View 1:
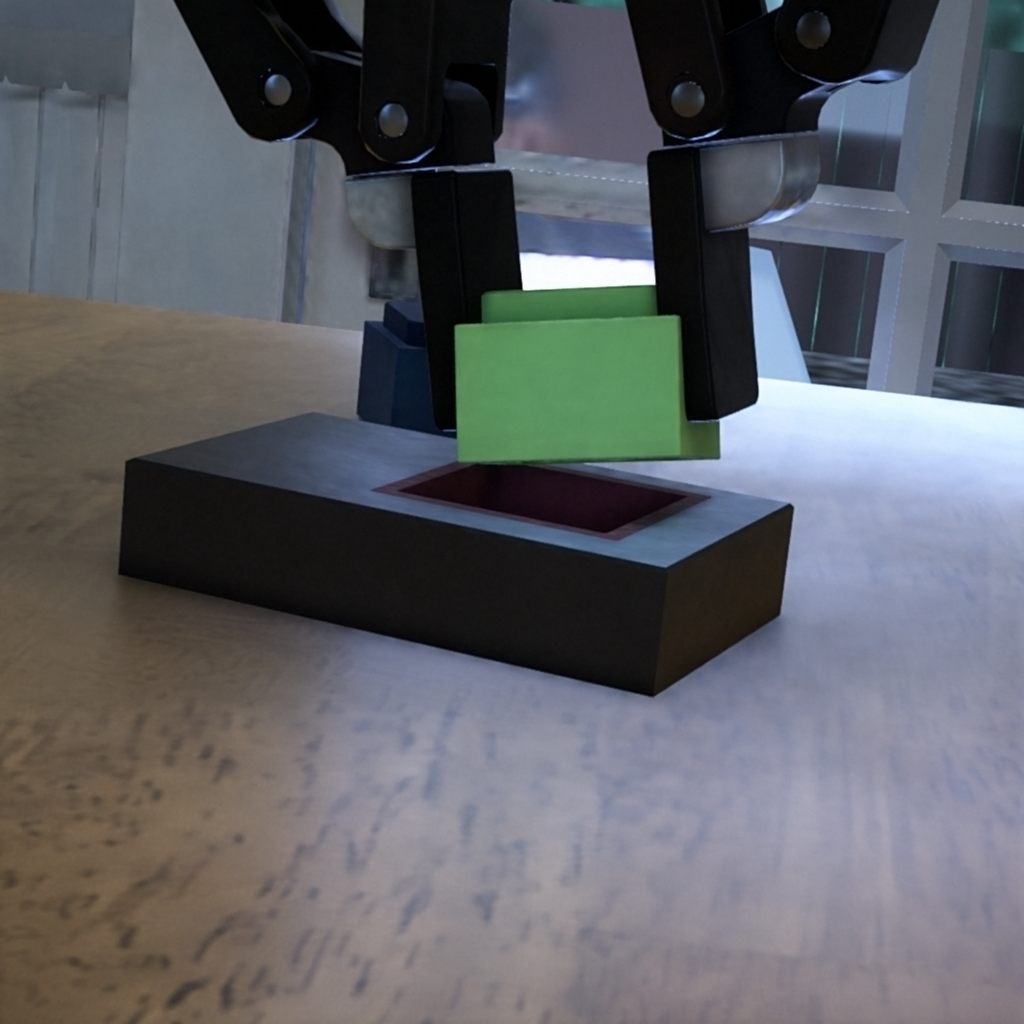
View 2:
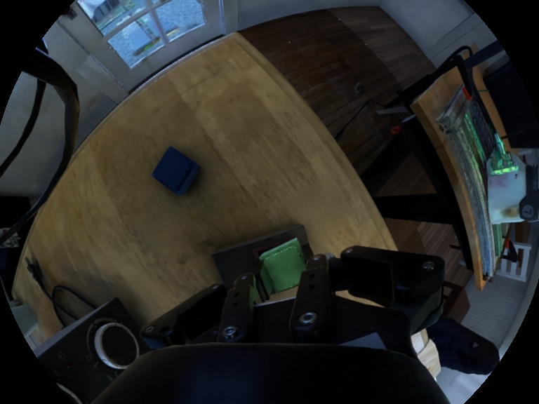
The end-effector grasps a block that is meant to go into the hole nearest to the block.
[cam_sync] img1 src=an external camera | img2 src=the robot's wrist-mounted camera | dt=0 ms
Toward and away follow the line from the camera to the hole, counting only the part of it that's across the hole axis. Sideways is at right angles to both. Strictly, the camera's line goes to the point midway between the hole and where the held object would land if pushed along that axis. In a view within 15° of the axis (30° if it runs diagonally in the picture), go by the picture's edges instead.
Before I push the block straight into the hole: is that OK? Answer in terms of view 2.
No. Swing the block's tail end 10 deg to the right and 11 deg further from the camera, pivoting on its leading end. Twist it 9 deg clockwise, as seen from its tail end. Move the block 6.5 mm to the left. Then guide it straight in.
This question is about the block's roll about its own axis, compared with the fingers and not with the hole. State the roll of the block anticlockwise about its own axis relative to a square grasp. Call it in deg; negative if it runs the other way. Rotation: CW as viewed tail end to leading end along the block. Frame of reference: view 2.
9
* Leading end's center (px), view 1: [593, 461]
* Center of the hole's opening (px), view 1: [545, 493]
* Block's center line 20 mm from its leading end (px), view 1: [590, 322]
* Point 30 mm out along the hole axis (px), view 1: [567, 288]
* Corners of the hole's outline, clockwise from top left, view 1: [395, 491], [491, 458], [688, 496], [606, 533]
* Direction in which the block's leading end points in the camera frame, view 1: [0.02, 1.00, 0.00]
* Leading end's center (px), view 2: [287, 261]
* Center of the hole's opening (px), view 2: [279, 263]
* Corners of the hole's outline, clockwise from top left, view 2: [256, 252], [292, 240], [301, 273], [267, 284]
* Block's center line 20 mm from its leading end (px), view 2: [286, 267]
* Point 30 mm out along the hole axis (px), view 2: [286, 275]
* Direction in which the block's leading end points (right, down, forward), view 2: [0.14, 0.09, 0.99]
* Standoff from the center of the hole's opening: 5.8 mm
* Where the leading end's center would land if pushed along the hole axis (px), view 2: [286, 259]
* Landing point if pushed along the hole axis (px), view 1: [588, 500]
